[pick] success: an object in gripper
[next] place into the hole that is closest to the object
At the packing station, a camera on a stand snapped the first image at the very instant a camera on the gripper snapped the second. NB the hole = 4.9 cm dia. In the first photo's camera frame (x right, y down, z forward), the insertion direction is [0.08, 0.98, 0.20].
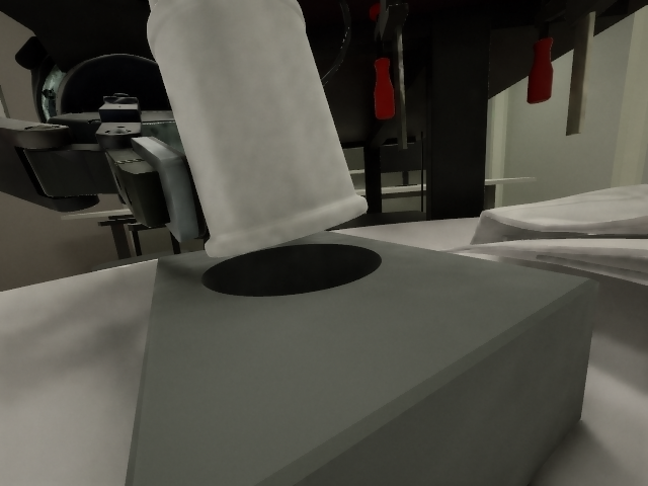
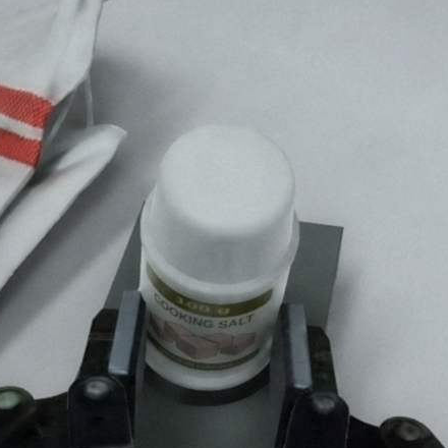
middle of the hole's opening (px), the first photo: (294,262)
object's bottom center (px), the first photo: (290,232)
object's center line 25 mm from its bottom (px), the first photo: (263,142)
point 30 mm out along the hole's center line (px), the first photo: (283,152)
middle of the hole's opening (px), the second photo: (209,337)
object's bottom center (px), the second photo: (206,322)
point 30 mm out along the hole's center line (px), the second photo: (202,274)
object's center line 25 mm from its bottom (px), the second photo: (212,279)
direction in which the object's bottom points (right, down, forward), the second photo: [-0.07, 0.41, 0.91]
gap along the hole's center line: 0.86 cm
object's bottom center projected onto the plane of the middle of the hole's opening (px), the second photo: (208,338)
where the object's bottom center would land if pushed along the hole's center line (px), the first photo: (293,261)
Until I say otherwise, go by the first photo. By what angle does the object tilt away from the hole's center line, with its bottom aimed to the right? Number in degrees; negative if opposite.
11
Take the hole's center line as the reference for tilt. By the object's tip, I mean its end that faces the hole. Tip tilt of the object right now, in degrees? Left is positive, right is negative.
-11°
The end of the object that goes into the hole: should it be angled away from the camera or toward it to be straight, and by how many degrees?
Away from the camera, 3°
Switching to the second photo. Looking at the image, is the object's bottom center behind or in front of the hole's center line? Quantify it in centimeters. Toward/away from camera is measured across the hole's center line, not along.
0.04 cm in front
